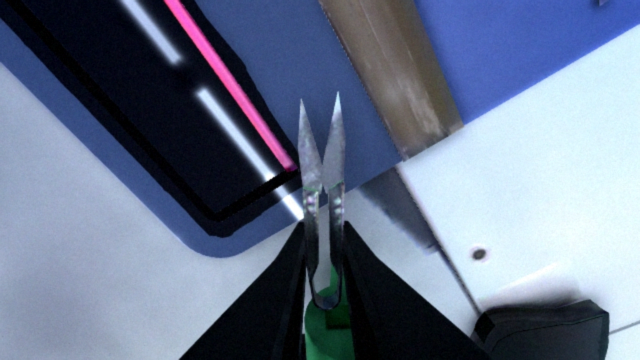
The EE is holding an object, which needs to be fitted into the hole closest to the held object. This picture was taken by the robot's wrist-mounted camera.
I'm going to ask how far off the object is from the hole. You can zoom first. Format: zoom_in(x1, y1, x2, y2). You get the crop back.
zoom_in(230, 180, 400, 350)
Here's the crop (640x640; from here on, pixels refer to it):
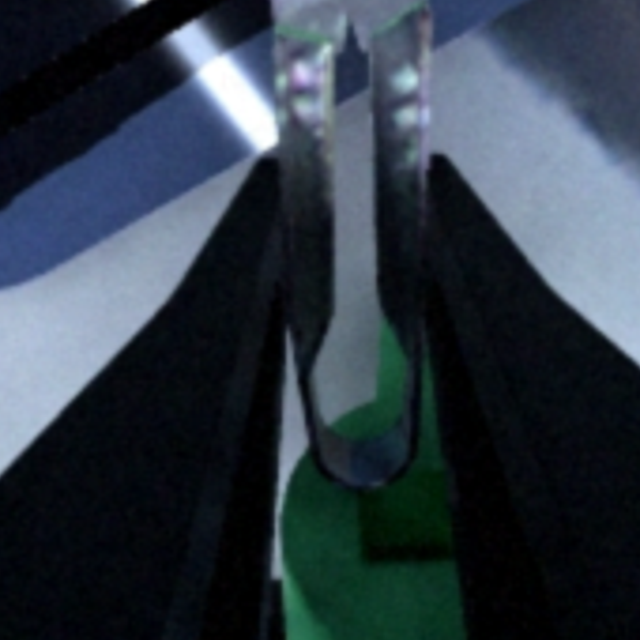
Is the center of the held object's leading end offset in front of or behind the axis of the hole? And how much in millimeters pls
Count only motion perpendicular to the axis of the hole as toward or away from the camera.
4 mm behind
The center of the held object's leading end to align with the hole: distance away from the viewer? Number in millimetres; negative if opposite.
-4
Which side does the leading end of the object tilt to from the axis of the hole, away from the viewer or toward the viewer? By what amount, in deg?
0 degrees
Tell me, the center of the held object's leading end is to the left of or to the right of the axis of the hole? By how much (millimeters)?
11 mm left
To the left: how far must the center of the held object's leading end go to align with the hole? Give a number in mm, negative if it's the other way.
-11
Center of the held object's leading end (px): (364, 469)
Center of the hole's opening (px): (436, 512)
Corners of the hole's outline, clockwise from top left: (356, 473), (502, 467), (524, 556), (361, 563)
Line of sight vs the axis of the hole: 39 degrees
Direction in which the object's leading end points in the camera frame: [0.03, 0.94, 0.33]
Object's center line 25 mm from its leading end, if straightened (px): (362, 333)
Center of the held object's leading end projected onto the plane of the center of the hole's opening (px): (364, 481)
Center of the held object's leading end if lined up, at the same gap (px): (436, 500)
